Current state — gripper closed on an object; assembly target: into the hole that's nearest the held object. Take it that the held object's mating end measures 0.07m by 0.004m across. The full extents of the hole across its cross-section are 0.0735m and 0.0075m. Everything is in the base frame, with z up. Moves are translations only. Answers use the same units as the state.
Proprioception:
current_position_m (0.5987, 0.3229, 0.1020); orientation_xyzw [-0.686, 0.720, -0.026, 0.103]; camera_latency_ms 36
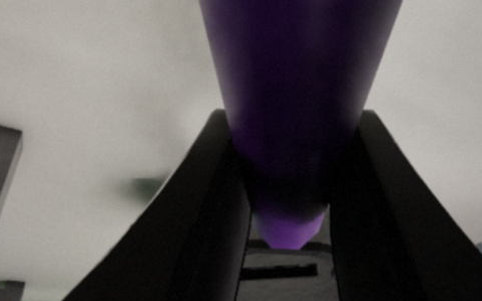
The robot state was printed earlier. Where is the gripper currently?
(0.5987, 0.3229, 0.1020)
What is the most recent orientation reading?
[-0.686, 0.720, -0.026, 0.103]
